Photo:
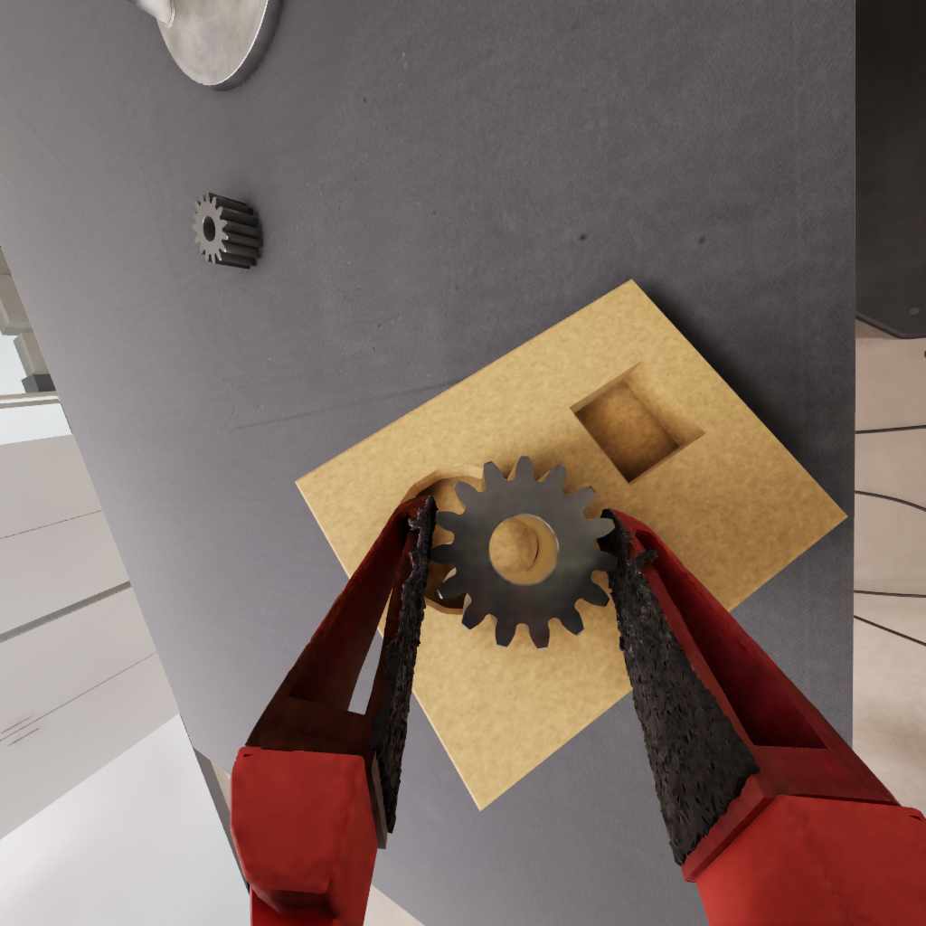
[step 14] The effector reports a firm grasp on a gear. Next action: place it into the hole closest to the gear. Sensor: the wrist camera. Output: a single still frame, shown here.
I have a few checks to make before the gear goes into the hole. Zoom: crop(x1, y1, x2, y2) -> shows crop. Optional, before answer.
crop(280, 360, 730, 810)
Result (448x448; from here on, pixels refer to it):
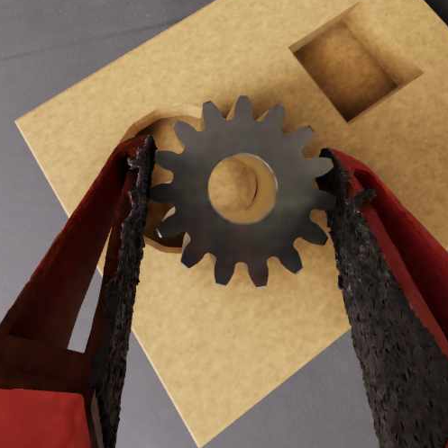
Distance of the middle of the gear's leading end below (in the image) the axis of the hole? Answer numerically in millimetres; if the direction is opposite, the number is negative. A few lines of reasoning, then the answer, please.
Leading end at (230, 185), hole at (182, 175)
Gap along the axis ≈ 5.6 mm
Pushed straight in, it lands at (228, 185)
Its miss has a component of 10.0 px down in the image
Scale that way ≈ 3.35 px/mm
Offset = 10.0 / 3.35 = 3.0 mm
Answer: +3.0
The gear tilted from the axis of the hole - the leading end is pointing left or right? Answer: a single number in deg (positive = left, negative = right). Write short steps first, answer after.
Leading end at (230, 185)
20 mm back along its center line: (239, 187)
If it were straight, that would be at (241, 181)
The difference has a component of 2.3 px left
At about 4.21 px/mm, that's 2.3 / 4.21 = 0.5 mm
Its back end leans asin(0.5 / 20) = 1° that way, so its leading end points right
Answer: -1
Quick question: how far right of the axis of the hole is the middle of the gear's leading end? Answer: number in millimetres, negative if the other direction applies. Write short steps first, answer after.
Leading end at (230, 185), hole at (182, 175)
Gap along the axis ≈ 5.6 mm
Pushed straight in, it lands at (228, 185)
Its miss has a component of 45.6 px right
Scale that way ≈ 3.29 px/mm
Offset = 45.6 / 3.29 = 13.9 mm
Answer: +13.9
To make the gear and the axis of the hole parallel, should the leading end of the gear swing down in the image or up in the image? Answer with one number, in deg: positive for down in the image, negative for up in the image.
+4
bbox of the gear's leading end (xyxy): [157, 113, 304, 262]
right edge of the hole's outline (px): (256, 175)
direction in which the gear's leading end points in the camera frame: [0.02, 0.19, 0.98]
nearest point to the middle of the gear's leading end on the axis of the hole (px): (182, 174)
